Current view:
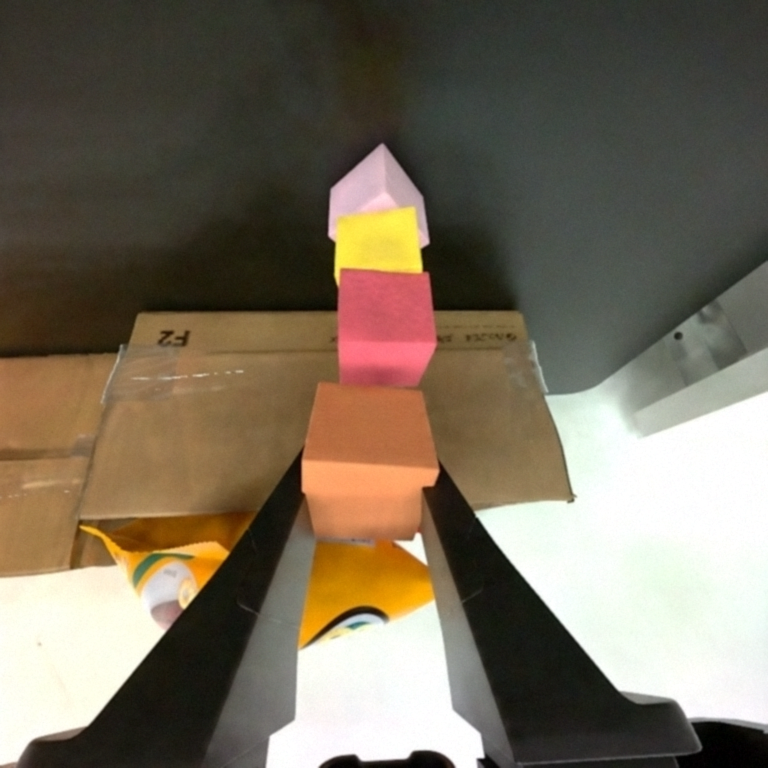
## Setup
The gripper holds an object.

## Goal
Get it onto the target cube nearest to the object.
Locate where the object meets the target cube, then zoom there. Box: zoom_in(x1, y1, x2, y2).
zoom_in(220, 270, 480, 530)
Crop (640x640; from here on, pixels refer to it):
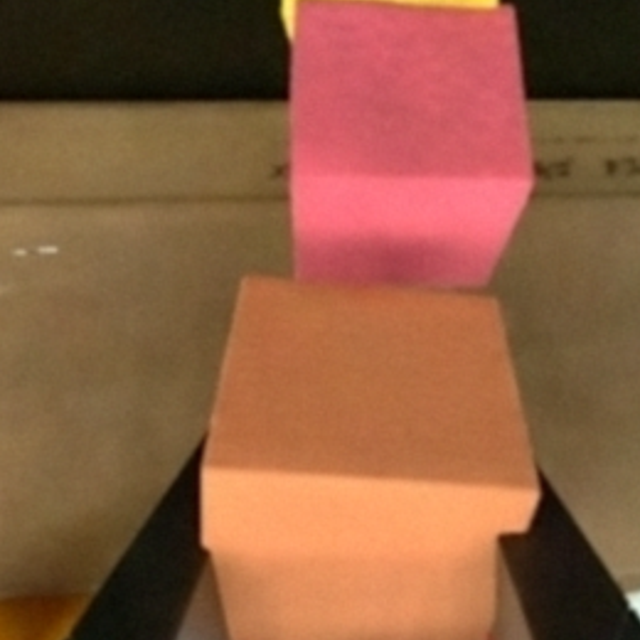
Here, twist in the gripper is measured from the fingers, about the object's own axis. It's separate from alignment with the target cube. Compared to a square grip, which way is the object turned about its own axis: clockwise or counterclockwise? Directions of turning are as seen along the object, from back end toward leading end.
clockwise
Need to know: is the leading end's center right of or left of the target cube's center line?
left
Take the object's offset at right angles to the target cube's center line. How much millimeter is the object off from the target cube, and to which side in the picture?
7 mm to the left
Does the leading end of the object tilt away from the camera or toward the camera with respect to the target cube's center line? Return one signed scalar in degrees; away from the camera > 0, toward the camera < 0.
30
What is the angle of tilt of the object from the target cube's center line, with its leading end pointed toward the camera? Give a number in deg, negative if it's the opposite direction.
-30
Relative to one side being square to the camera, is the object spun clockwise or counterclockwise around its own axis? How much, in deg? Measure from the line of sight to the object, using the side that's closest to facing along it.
6 deg clockwise
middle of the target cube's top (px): (402, 241)
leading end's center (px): (359, 376)
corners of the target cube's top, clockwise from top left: (289, 177), (538, 183), (487, 289), (294, 287)
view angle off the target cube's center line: 62 deg
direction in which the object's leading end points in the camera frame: [-0.04, -0.58, 0.81]
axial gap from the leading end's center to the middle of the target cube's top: 22 mm
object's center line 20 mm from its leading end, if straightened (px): (361, 513)
